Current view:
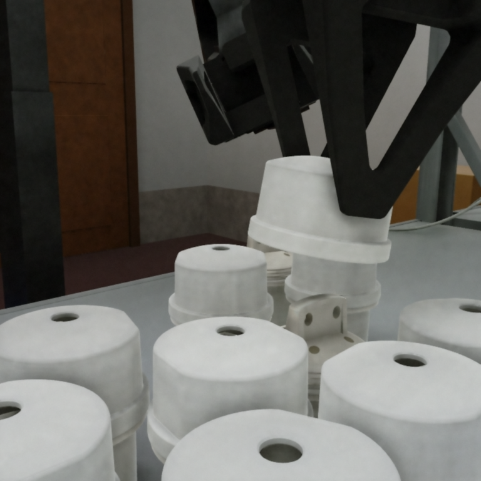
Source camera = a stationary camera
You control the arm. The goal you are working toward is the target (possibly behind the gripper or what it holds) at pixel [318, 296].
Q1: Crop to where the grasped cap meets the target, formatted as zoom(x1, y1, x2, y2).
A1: zoom(210, 140, 440, 370)
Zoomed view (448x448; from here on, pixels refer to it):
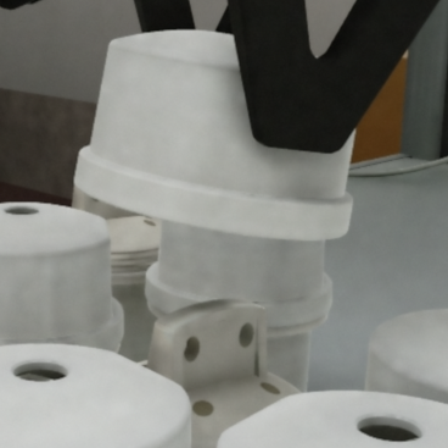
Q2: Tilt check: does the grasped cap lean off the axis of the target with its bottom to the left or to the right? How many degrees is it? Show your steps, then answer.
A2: Bottom at (208, 204)
20 mm back along its center line: (228, 97)
If it were straight, that would be at (212, 96)
The difference has a component of 15.3 px to the right
At about 5.57 px/mm, that's 15.3 / 5.57 = 2.7 mm
Its top leans asin(2.7 / 20) = 8° that way, so its bottom points to the left
Answer: 8° left
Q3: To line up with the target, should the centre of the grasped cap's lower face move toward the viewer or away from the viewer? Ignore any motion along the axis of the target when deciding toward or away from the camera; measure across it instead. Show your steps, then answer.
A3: Bottom at (208, 204), target at (212, 305)
Gap along the axis ≈ 20.3 mm
Pushed straight on, it lands at (204, 309)
Its miss has a component of 4.6 px toward the viewer
Scale that way ≈ 1.67 px/mm
Offset = 4.6 / 1.67 = 2.8 mm
Answer: Away
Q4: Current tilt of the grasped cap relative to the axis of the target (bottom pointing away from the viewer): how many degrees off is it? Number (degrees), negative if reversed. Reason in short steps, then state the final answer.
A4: If it were straight, the grasped cap would be seen about 77° from end-on
It's seen about 81° from end-on
Its top leans 81 - 77 = 4° away from the viewer, so its bottom points toward the viewer
Answer: -4
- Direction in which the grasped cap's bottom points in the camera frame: [-0.15, 0.97, 0.18]
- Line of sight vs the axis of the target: 72°
